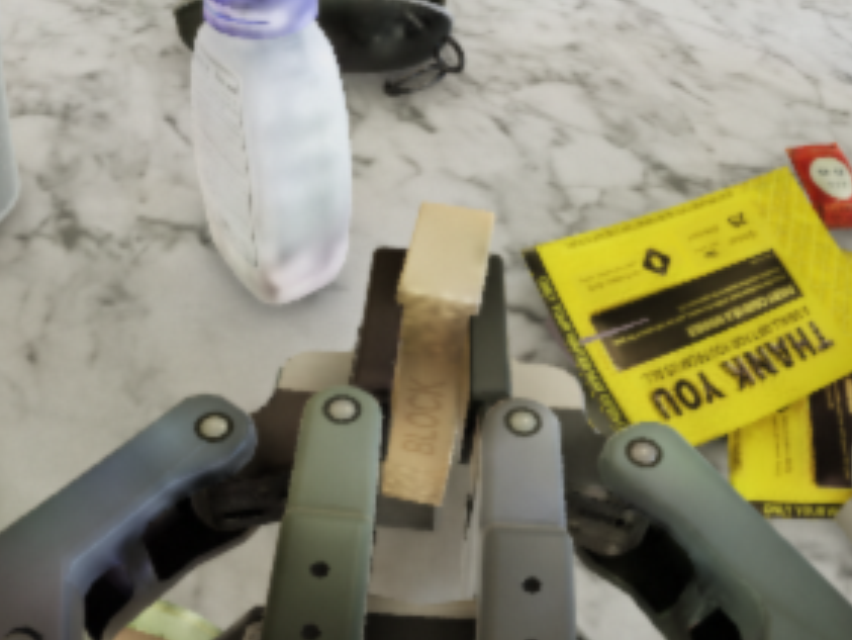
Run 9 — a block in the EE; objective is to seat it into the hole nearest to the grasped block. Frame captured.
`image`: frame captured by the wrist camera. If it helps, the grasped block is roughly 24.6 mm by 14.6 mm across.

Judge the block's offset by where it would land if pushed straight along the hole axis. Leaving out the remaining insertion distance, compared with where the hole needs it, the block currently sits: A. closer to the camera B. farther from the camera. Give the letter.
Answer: A
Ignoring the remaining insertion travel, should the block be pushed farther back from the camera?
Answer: Yes.
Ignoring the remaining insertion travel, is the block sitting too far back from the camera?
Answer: No.
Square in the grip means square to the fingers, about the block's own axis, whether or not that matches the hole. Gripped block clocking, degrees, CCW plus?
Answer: -7.6°
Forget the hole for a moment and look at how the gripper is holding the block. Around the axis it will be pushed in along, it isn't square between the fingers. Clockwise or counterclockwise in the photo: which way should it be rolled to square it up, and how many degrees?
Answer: counterclockwise, 7.6 degrees
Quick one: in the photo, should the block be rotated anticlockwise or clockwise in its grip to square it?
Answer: It should be rotated anticlockwise in its grip.
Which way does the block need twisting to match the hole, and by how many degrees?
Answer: Counterclockwise, 6.8°
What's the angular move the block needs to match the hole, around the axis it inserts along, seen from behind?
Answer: 6.8 degrees counterclockwise
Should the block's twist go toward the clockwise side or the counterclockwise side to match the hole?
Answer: counterclockwise
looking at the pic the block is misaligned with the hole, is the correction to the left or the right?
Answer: to the left
